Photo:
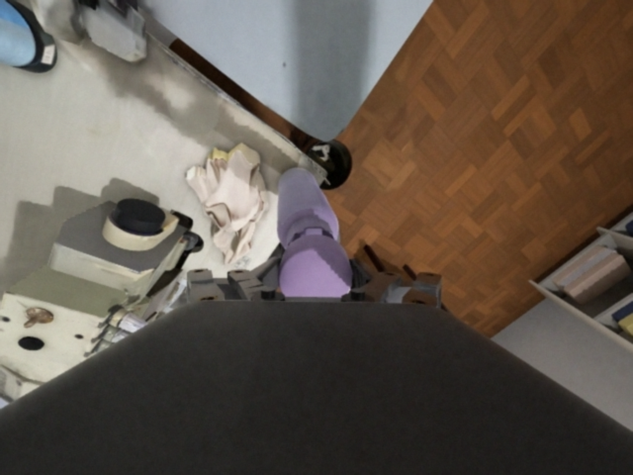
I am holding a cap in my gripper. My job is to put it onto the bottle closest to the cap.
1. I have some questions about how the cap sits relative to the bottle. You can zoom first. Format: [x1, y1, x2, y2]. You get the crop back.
[250, 200, 370, 320]
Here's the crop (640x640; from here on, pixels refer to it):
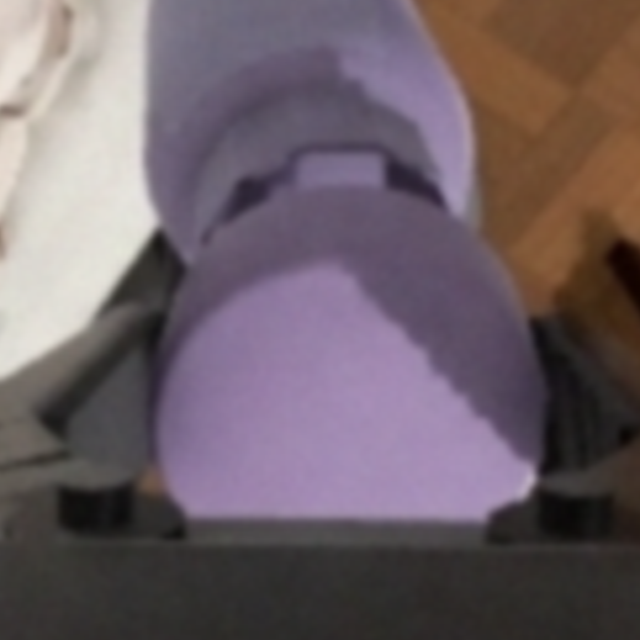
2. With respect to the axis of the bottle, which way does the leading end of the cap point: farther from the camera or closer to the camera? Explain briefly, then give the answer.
If it were straight, the cap would be seen about 36° from end-on
It's seen about 29° from end-on
Its back end leans 36 - 29 = 7° closer to the camera, so its leading end points farther from the camera
Answer: farther
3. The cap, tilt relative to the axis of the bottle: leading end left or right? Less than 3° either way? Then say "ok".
right
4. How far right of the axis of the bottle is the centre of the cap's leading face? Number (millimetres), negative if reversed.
-1.5
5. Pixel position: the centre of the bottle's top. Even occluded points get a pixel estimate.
(336, 266)
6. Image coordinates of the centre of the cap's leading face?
(347, 346)
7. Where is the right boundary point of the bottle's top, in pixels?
(470, 234)
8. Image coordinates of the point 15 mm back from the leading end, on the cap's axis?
(346, 396)
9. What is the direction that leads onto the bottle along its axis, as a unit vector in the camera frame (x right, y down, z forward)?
[-0.14, -0.47, 0.87]
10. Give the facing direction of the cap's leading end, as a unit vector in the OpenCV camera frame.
[-0.01, -0.37, 0.93]
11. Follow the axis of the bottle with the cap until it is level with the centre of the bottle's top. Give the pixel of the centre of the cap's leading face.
(325, 256)
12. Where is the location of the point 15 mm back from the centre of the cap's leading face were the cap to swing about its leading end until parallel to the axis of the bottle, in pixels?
(361, 405)
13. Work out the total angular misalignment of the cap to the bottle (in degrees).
10
